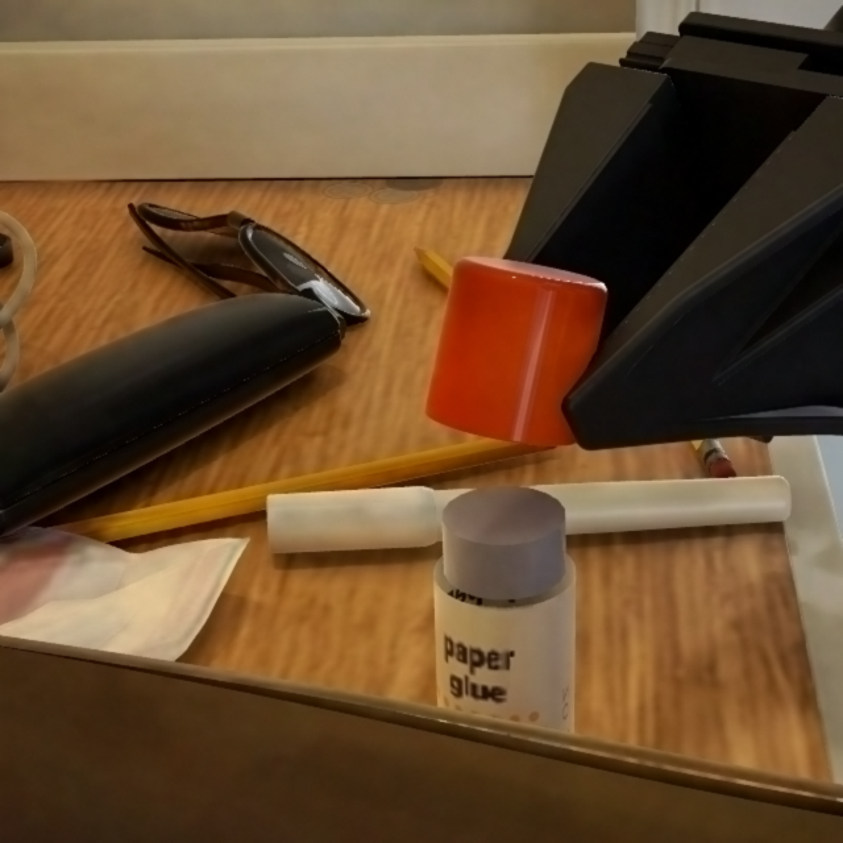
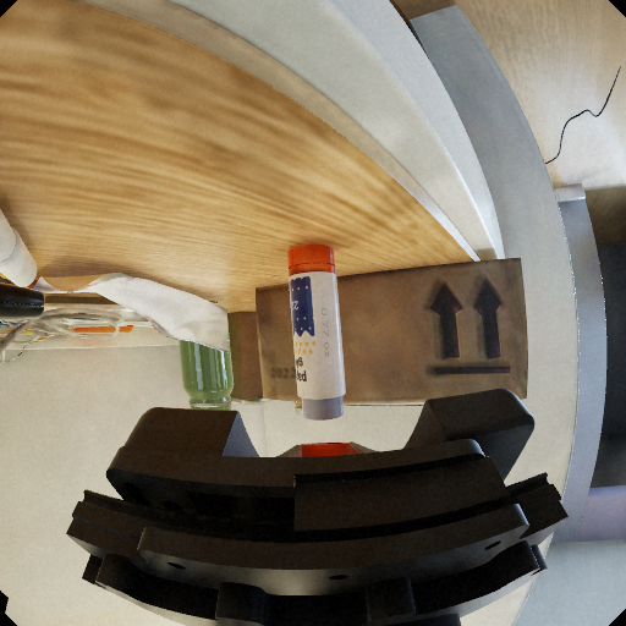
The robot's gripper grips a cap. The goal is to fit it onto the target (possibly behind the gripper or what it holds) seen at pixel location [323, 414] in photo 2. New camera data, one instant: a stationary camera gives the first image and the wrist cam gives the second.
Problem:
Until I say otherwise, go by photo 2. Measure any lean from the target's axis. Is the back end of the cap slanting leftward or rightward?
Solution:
It slants leftward.
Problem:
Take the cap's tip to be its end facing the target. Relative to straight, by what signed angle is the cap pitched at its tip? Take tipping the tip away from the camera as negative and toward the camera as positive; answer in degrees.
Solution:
-20°
